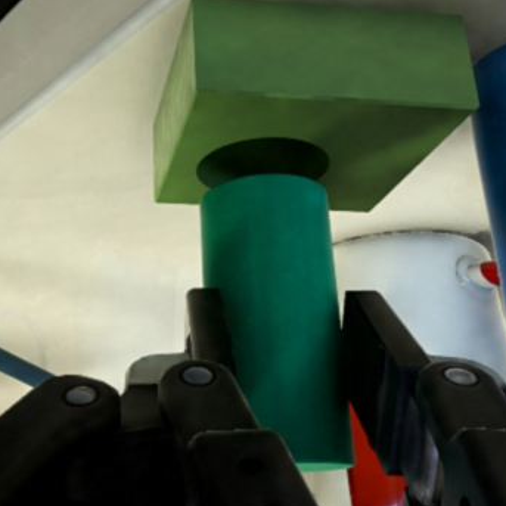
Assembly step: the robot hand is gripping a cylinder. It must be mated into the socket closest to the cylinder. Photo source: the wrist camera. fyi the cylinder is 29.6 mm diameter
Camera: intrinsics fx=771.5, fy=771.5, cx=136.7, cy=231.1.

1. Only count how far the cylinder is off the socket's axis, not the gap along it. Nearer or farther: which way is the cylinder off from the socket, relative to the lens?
Farther
